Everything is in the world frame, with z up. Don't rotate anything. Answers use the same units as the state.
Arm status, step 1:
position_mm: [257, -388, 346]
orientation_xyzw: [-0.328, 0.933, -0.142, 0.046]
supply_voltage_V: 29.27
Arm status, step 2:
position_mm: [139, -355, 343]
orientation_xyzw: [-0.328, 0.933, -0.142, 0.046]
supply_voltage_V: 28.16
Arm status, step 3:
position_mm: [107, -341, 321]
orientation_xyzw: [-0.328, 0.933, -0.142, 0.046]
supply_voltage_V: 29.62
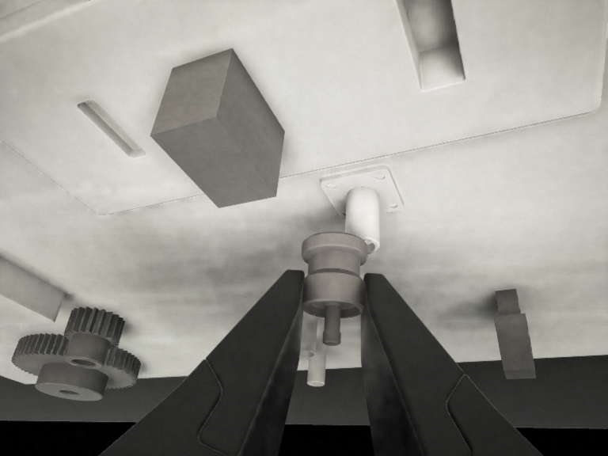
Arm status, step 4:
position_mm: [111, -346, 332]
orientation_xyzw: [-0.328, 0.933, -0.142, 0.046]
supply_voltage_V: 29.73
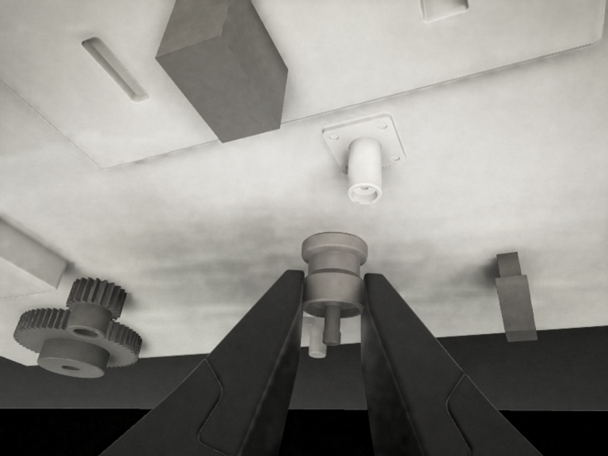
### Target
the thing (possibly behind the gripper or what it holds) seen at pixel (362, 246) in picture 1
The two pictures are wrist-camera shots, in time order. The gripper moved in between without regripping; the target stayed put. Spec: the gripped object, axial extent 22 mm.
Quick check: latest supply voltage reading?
29.73 V

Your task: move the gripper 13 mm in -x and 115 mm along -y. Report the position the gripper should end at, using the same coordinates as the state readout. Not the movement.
[98, -461, 332]

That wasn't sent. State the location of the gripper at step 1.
[257, -388, 346]
